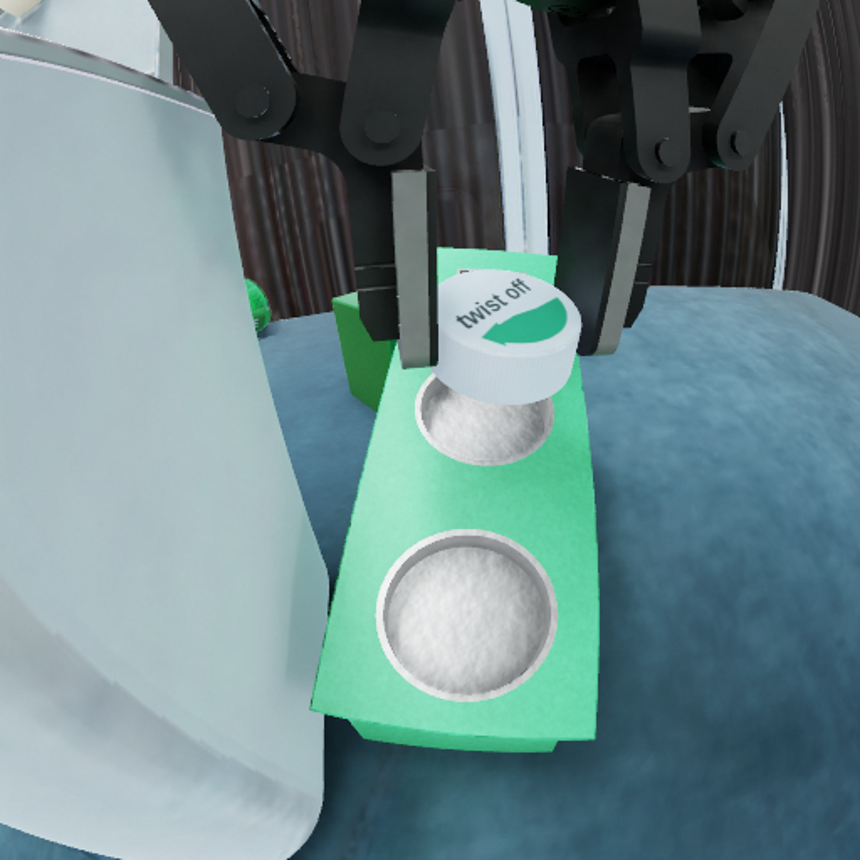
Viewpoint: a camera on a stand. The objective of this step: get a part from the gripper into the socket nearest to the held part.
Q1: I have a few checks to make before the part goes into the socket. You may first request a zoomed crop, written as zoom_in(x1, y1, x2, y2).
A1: zoom_in(320, 220, 620, 520)
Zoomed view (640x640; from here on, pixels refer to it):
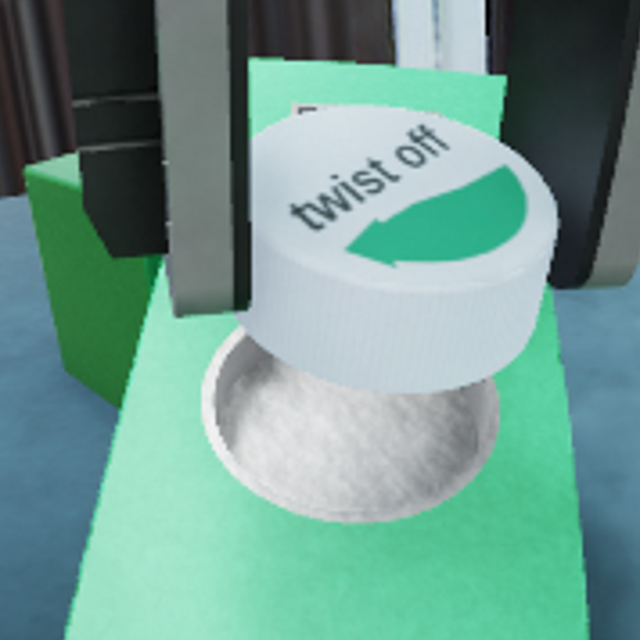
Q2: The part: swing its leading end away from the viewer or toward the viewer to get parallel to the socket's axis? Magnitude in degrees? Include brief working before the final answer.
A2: If it were straight, the part would be seen about 47° from end-on
It's seen about 52° from end-on
Its tail end leans 52 - 47 = 5° away from the viewer, so its leading end points toward the viewer
Answer: 5 degrees away
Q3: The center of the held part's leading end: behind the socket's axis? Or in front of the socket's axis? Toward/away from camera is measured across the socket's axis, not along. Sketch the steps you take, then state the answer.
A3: Leading end at (381, 280), socket at (351, 395)
Gap along the axis ≈ 22.6 mm
Pushed straight in, it lands at (366, 416)
Its miss has a component of 18.6 px toward the viewer
Scale that way ≈ 6.24 px/mm
Offset = 18.6 / 6.24 = 3.0 mm
Answer: in front
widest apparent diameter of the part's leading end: 318 px
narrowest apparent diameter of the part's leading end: 197 px
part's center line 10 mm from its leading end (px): (393, 201)
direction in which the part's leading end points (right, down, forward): [-0.02, 0.65, 0.76]
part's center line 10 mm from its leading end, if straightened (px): (388, 205)
